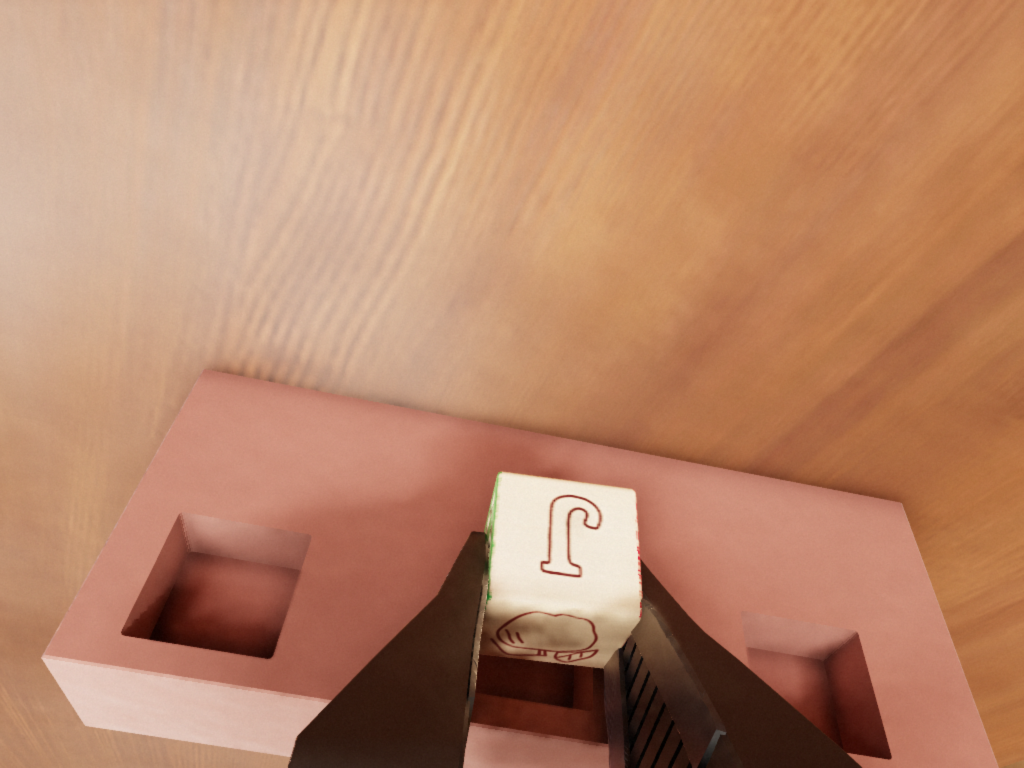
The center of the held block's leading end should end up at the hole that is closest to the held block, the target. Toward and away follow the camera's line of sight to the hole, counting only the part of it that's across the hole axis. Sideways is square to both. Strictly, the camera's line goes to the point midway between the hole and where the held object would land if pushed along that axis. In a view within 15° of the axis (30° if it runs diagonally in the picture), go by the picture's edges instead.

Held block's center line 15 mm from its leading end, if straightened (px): [556, 566]
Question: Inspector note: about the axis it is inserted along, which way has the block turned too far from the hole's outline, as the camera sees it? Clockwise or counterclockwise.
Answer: counterclockwise
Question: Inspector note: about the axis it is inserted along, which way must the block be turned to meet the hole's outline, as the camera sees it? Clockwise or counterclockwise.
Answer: clockwise
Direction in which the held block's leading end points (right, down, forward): [-0.14, 0.64, 0.75]
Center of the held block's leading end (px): [541, 599]
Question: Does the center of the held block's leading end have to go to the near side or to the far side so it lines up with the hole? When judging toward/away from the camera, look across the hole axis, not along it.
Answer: Near side
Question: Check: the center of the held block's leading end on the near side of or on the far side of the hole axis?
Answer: Far side
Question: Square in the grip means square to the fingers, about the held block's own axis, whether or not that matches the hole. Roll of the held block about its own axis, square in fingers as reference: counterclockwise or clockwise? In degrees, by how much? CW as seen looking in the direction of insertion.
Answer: 1° counterclockwise
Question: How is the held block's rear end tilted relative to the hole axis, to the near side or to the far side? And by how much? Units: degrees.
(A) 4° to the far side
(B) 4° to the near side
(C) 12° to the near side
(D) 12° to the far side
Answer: B
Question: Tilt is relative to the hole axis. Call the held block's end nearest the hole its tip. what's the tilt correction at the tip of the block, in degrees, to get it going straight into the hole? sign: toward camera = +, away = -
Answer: +4°
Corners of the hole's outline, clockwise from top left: [468, 562], [593, 584], [593, 711], [450, 688]
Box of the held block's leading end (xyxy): [470, 534, 607, 671]
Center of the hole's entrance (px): [527, 632]
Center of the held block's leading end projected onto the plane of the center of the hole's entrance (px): [538, 607]
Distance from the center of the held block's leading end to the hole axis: 7.1 mm
